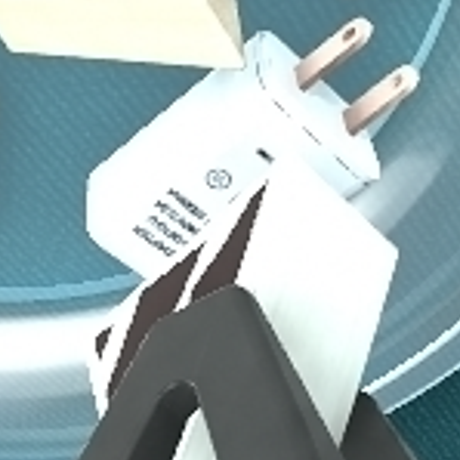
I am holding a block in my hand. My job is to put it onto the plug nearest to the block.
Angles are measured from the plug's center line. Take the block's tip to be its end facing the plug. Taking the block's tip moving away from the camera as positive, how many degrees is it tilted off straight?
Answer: 5.2°
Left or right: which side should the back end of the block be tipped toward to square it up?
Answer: Left
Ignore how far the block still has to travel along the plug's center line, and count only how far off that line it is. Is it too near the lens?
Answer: Yes
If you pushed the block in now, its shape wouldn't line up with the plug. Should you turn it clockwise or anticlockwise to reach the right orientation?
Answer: Turn it anticlockwise.
